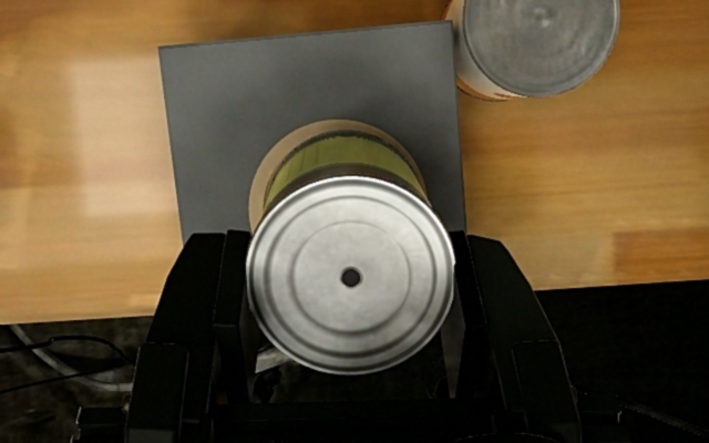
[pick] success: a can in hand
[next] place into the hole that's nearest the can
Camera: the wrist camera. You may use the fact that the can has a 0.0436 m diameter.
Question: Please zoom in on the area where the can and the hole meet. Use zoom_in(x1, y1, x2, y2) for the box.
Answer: zoom_in(220, 40, 540, 360)
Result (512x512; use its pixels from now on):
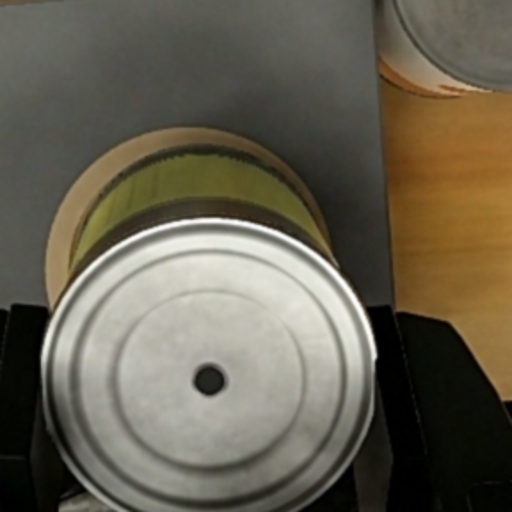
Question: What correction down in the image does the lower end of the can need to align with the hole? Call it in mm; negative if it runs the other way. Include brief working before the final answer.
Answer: Leading end at (200, 264), hole at (189, 272)
Gap along the axis ≈ 10.6 mm
Pushed straight in, it lands at (199, 258)
Its miss has a component of 14.0 px up in the image
Scale that way ≈ 5.31 px/mm
Offset = 14.0 / 5.31 = 2.6 mm
=> 2.6
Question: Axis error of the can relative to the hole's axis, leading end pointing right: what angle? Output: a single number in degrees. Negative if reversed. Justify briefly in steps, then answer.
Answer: Leading end at (200, 264)
50 mm back along its center line: (207, 355)
If it were straight, that would be at (202, 310)
The difference has a component of 5.1 px right
At about 7.41 px/mm, that's 5.1 / 7.41 = 0.7 mm
Its tail end leans asin(0.7 / 50) = 1° that way, so its leading end points left
=> -1
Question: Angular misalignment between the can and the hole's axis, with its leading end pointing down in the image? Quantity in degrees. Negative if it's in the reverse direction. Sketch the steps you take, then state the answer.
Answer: Leading end at (200, 264)
50 mm back along its center line: (207, 355)
If it were straight, that would be at (202, 310)
The difference has a component of 46.3 px down in the image
At about 7.26 px/mm, that's 46.3 / 7.26 = 6.4 mm
Its tail end leans asin(6.4 / 50) = 7° that way, so its leading end points up in the image
=> -7
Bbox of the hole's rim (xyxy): [68, 151, 309, 389]
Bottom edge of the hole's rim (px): (190, 390)
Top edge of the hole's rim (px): (189, 150)
